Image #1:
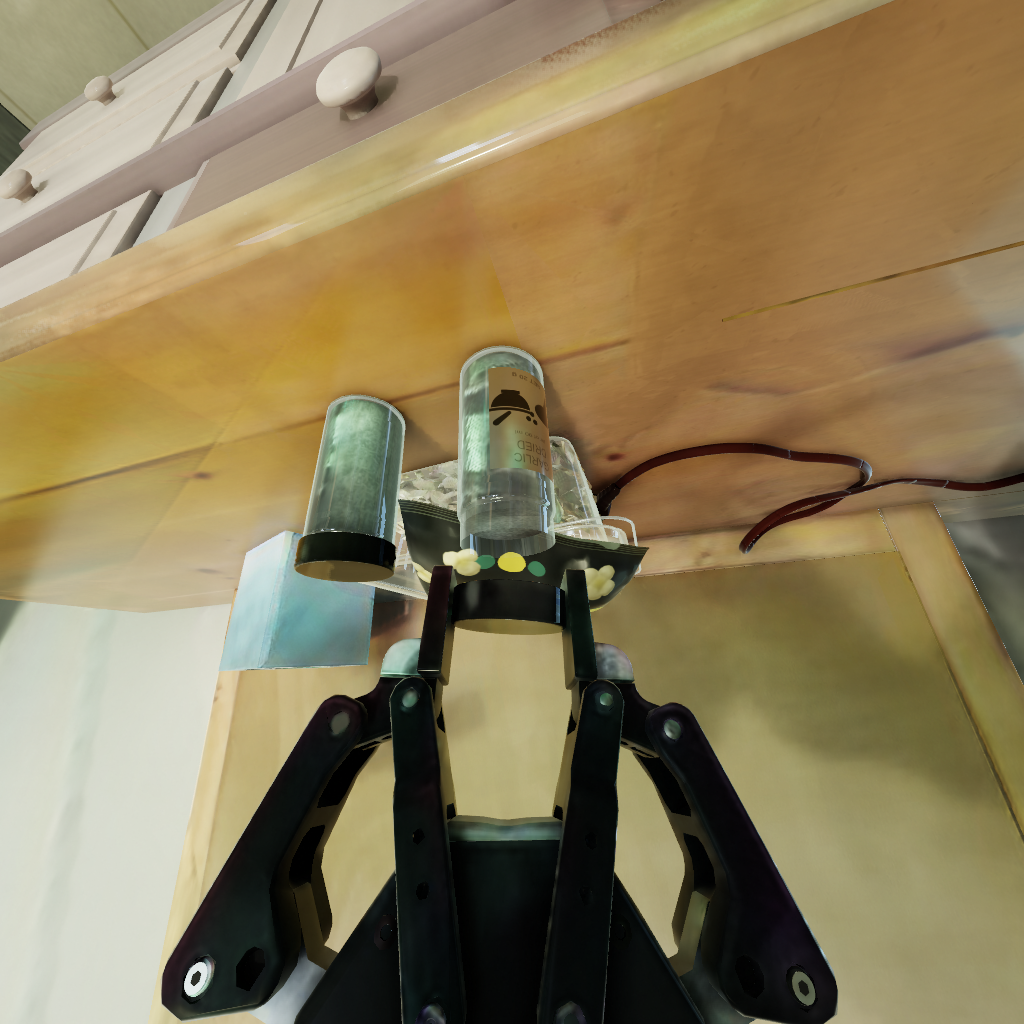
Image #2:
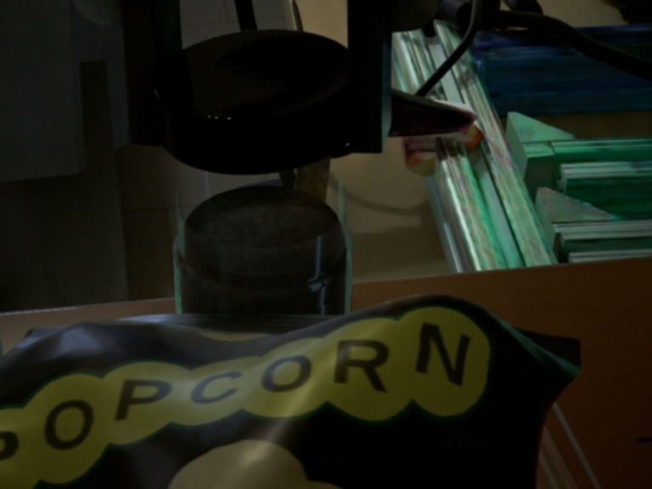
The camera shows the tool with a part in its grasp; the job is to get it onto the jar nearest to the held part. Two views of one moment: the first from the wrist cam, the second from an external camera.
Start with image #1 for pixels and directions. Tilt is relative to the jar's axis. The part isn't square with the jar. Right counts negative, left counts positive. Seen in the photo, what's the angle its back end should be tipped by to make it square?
-5°
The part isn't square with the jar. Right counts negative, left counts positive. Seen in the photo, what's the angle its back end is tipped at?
5°
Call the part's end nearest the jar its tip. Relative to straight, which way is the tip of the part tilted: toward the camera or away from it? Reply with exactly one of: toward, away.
away
